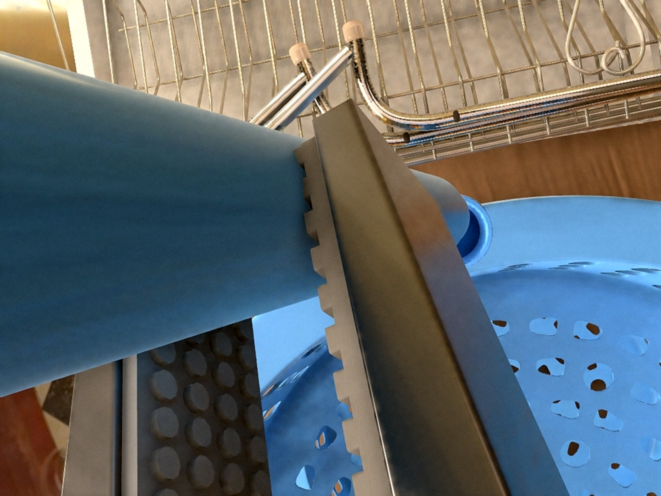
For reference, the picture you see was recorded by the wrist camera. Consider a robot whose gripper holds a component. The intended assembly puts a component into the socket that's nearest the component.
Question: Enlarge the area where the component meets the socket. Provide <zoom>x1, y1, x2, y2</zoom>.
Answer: <zoom>350, 140, 530, 320</zoom>
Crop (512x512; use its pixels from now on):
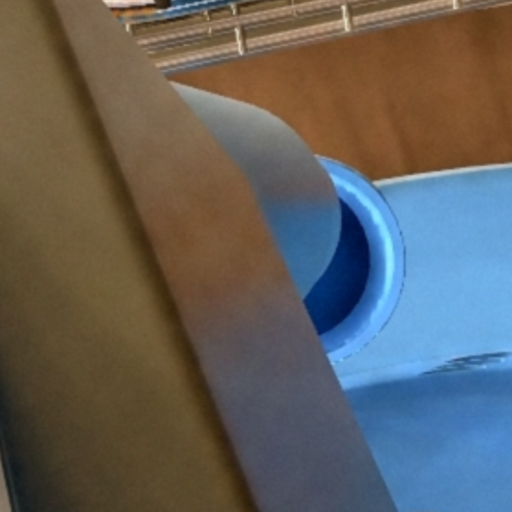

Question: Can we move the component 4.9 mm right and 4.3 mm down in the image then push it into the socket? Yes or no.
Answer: No. Swing the component's back end 12° right, pivoting on its leading end. Then make that move, and slide it straight in.
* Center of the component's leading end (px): (252, 220)
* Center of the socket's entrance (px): (296, 263)
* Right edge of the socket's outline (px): (391, 263)
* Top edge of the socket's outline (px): (297, 170)
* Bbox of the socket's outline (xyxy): [203, 170, 391, 355]
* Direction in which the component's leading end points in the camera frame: [0.36, -0.05, 0.93]
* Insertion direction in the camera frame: [0.15, -0.03, 0.99]

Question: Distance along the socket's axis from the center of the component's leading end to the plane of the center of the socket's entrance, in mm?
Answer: Unclear when looking along the axis: roughly 12 to 33 mm. A look from the side would settle it.
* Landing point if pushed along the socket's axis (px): (249, 222)
